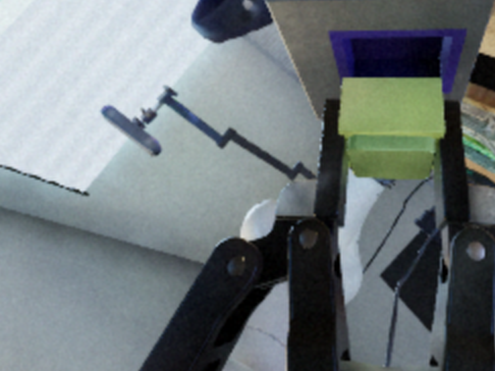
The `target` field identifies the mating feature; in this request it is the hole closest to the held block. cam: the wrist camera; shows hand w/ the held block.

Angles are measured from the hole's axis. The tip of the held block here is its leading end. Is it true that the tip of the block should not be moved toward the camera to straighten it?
No

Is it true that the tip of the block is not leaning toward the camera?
Yes

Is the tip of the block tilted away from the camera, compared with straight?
Yes

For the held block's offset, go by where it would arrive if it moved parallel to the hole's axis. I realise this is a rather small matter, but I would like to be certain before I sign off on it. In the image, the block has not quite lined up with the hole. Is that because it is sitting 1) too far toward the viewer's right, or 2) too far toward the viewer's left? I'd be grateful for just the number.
2
